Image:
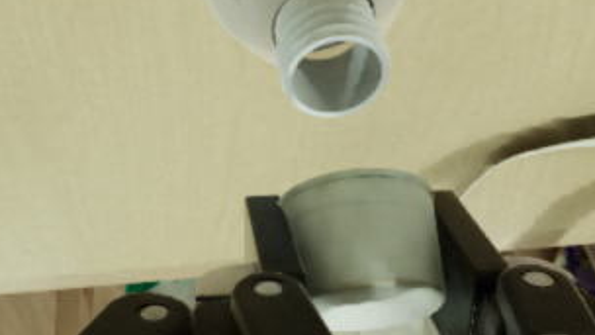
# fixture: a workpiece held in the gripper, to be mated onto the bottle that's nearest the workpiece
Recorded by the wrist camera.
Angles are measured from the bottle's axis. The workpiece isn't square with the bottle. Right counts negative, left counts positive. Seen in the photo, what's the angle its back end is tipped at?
6°
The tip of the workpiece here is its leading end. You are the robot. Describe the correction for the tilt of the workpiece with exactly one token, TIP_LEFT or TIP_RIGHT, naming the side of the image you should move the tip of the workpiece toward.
TIP_LEFT
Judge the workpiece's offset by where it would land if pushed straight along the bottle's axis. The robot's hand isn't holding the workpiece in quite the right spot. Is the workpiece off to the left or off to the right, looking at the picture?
It's off to the left.
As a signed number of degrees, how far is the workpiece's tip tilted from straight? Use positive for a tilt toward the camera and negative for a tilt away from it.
+16°
